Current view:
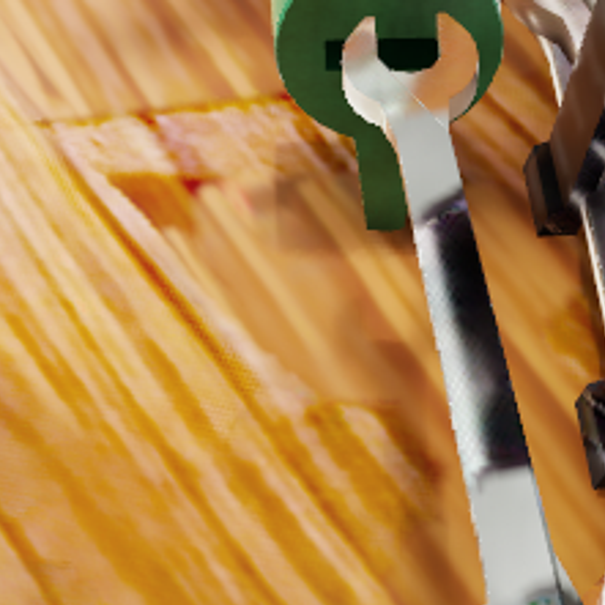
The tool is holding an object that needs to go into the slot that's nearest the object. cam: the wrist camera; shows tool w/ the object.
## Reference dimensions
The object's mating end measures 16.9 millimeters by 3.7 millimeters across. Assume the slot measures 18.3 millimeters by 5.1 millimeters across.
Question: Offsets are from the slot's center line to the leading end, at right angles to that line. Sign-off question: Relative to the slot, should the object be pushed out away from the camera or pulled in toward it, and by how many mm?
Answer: Out away from the camera, 10.9 mm

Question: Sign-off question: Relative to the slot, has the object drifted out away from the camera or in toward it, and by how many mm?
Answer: In toward the camera, 10.9 mm

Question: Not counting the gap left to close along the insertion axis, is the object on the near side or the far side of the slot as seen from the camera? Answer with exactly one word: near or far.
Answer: near

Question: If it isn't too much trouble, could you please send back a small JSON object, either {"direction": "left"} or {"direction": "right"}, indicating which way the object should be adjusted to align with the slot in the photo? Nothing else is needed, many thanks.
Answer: {"direction": "left"}

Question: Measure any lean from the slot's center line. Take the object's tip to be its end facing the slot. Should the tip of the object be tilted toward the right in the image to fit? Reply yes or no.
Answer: yes

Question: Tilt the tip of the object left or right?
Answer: Right

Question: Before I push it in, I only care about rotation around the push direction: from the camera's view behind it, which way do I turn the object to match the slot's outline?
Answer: Clockwise
